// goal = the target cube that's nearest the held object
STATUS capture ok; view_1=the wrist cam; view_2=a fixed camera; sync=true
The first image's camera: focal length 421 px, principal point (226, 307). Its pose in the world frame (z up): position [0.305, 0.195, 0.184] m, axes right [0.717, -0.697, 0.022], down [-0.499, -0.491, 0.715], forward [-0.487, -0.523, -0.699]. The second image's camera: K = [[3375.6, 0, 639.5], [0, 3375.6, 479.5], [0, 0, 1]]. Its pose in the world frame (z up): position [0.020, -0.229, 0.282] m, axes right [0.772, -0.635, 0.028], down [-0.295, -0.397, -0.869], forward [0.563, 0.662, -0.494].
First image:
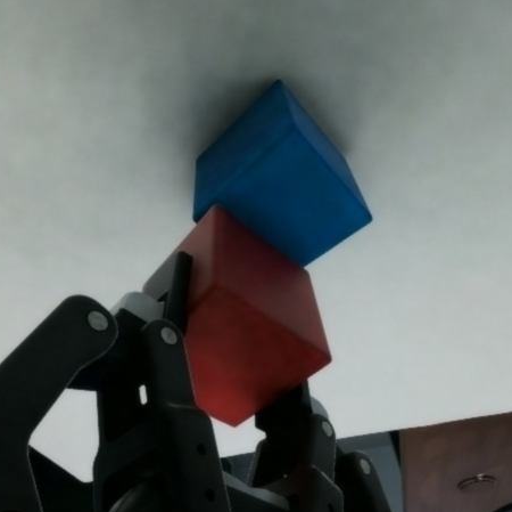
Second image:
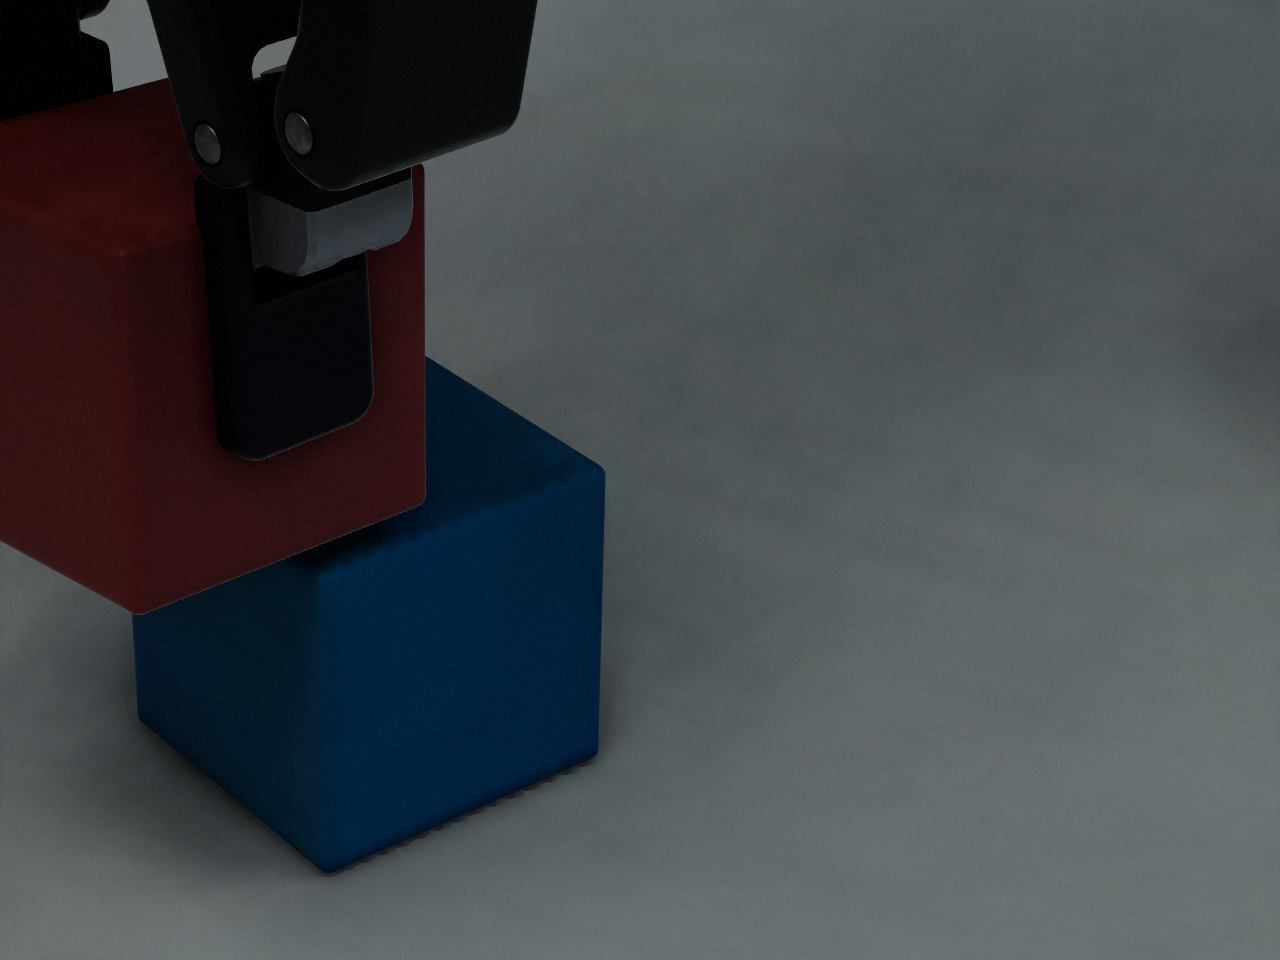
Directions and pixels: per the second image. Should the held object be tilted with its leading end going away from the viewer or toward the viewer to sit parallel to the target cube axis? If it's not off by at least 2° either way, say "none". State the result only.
Away

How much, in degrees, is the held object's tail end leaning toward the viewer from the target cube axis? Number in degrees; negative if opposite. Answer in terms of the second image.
-4.6

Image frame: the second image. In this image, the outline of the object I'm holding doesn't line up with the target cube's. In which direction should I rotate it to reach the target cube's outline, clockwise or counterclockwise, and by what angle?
Clockwise, 5.9°.

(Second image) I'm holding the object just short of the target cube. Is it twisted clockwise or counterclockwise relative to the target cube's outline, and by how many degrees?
Counterclockwise, 5.9 degrees.

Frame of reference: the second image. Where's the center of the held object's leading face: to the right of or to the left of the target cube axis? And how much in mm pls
Left, 26.6 mm

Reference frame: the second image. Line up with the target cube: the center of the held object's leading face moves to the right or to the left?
Right

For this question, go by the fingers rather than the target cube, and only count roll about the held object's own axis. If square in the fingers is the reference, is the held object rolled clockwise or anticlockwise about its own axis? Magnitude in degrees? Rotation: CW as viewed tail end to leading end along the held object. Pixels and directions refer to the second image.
Anticlockwise, 2.3°

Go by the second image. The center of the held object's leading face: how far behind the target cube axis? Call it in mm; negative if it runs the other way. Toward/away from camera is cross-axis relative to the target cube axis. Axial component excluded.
-20.2

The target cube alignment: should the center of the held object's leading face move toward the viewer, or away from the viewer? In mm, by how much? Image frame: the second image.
Away, 20.2 mm

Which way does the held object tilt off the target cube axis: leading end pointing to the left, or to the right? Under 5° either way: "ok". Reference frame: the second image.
ok
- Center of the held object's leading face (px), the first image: (225, 278)
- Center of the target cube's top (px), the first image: (283, 221)
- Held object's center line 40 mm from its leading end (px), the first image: (226, 349)
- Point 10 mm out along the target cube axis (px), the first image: (286, 237)
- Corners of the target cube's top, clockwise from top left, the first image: (190, 221), (295, 127), (375, 221), (274, 289)
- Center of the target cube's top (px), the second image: (362, 447)
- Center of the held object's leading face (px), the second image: (169, 501)
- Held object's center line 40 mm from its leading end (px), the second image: (159, 222)
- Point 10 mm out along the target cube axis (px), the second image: (361, 385)
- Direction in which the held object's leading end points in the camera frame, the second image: [-0.02, 0.91, 0.42]
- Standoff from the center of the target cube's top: 3.8 mm
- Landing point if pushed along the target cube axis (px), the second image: (171, 526)
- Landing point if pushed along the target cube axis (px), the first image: (225, 272)

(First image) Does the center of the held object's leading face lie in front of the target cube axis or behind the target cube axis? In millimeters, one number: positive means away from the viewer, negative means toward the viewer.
+21.8

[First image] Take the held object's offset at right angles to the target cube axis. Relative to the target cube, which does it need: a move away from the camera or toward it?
toward
